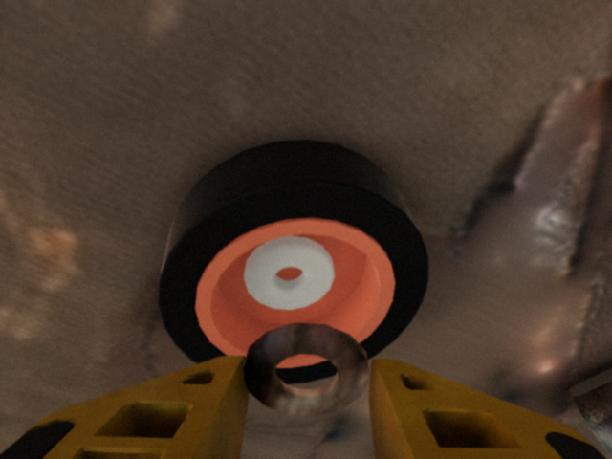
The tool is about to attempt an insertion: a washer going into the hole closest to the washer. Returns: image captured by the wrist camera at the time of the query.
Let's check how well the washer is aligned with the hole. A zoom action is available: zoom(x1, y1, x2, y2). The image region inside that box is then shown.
zoom(110, 150, 400, 440)
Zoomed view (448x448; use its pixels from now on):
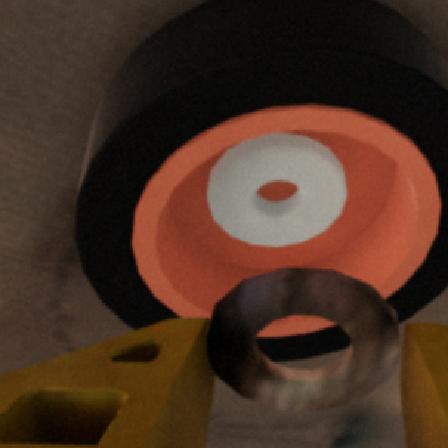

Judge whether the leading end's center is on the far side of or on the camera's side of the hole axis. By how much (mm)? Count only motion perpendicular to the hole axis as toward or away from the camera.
camera's side, 3 mm
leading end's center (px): (303, 337)

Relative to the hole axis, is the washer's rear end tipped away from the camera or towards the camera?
towards

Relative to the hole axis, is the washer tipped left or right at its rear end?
left
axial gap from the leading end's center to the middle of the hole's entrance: 21 mm
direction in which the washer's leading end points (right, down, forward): [0.02, -0.53, 0.85]
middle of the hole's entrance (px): (287, 238)

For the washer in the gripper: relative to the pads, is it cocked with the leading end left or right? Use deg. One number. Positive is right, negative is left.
0
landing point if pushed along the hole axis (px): (288, 223)
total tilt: 10°
